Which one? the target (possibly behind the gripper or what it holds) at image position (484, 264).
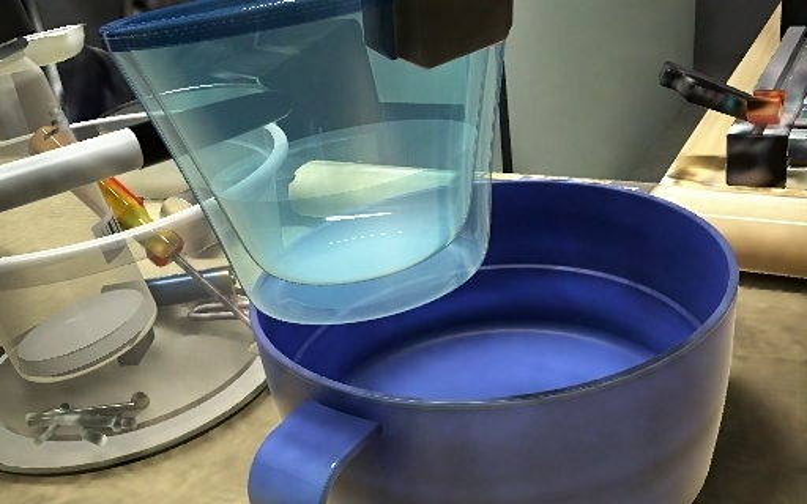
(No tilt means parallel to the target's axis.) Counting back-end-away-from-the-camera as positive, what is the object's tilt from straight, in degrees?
4.6 degrees

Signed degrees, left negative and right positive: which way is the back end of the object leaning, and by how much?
-3.1°

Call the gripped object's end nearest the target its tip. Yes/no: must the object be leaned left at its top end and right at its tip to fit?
no

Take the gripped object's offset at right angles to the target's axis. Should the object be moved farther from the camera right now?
Yes

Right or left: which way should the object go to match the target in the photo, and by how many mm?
Right, 25.6 mm
